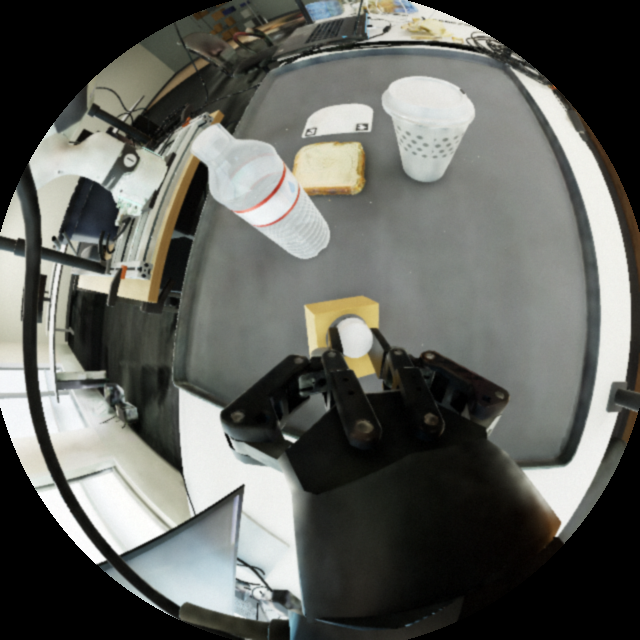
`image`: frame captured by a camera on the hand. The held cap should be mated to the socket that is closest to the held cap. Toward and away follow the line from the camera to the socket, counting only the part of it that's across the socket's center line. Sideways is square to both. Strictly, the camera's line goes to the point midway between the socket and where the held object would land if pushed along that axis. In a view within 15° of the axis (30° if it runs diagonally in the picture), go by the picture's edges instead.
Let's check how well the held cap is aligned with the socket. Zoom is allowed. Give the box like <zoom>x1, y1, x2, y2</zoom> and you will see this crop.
<zoom>310, 270, 410, 370</zoom>
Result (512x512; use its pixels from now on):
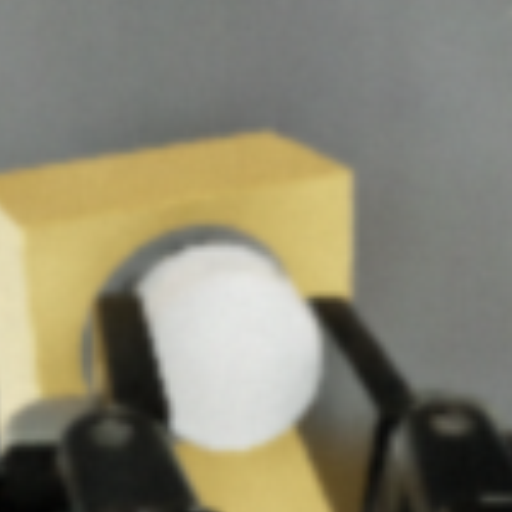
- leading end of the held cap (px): (213, 333)
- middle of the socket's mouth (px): (192, 337)
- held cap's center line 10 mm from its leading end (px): (226, 352)
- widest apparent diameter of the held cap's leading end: 183 px
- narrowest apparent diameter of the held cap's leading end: 172 px
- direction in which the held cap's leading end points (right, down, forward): [-0.05, -0.20, 0.98]
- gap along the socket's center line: 14.4 mm
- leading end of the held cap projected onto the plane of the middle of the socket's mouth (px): (175, 300)
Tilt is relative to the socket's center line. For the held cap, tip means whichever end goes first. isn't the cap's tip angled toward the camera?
no
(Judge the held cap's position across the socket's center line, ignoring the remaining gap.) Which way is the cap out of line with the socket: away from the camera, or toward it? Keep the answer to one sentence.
It is out of line toward the camera.
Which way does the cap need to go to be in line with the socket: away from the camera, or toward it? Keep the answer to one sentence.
It needs to go away from the camera.
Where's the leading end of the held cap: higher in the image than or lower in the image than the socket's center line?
higher
